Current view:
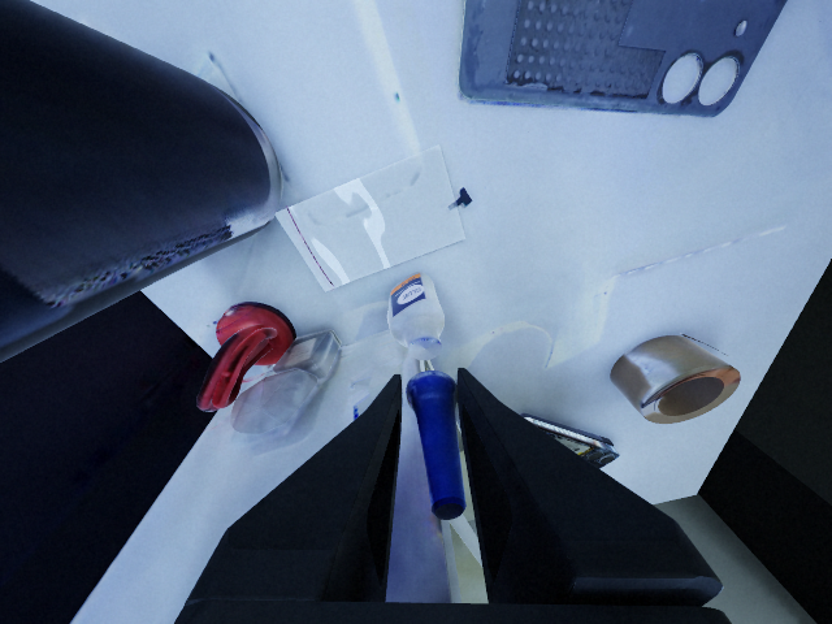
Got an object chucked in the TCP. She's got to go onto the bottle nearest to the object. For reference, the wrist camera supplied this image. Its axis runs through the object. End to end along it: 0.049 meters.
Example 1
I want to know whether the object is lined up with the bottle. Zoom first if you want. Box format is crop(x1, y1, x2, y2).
crop(260, 280, 570, 590)
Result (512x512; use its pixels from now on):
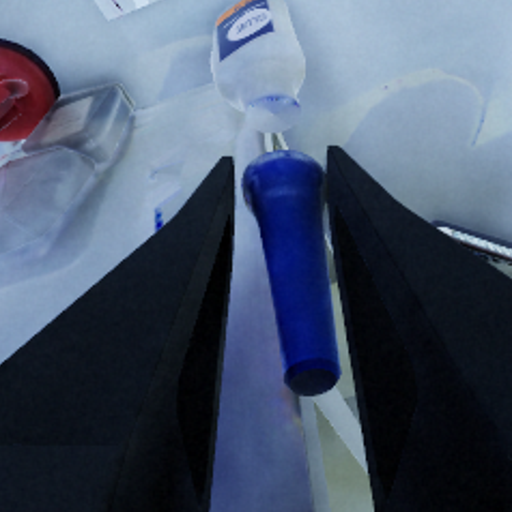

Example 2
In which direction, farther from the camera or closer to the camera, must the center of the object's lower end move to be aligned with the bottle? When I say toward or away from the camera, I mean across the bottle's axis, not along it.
closer

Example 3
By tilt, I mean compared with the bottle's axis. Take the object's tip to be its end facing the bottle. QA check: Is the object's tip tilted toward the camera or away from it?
The tip is tilted 7° away from the camera.

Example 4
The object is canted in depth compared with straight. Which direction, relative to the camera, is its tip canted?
Away from the camera

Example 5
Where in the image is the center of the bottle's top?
(273, 114)

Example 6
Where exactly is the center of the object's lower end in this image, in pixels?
(283, 180)

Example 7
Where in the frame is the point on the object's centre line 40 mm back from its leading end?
(306, 331)

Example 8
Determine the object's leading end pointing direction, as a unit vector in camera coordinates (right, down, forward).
[-0.05, -0.42, 0.91]

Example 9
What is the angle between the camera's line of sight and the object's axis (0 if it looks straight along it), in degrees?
42°

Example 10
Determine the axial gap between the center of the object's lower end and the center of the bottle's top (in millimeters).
25.4 mm

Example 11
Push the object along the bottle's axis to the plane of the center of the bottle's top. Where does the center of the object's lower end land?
(273, 119)

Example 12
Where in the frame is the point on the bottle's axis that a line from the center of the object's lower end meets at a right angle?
(283, 174)
